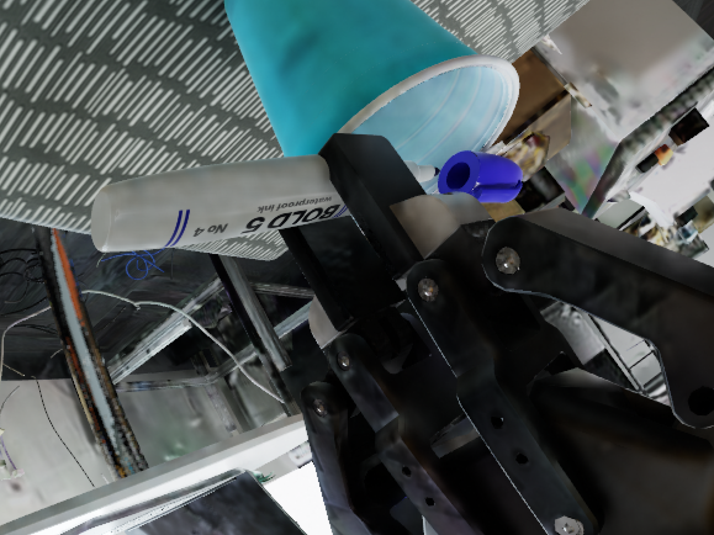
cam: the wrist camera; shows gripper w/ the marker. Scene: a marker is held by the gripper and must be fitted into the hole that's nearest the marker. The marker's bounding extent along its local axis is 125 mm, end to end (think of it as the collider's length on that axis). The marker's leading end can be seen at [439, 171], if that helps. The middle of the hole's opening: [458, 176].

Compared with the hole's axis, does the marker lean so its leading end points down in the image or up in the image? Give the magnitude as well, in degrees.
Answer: Up, 5 degrees
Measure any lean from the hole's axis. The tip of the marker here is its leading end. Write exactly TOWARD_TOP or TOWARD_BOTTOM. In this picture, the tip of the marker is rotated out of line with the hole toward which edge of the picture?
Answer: TOWARD_TOP
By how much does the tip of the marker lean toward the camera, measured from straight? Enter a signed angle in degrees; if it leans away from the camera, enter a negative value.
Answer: -4°
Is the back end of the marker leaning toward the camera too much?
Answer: Yes
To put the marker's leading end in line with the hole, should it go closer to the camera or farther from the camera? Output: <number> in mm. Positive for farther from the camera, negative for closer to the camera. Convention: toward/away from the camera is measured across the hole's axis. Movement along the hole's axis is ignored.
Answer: 1.8
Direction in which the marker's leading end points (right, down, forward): [0.53, -0.08, 0.84]
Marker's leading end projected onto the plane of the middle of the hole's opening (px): [462, 172]
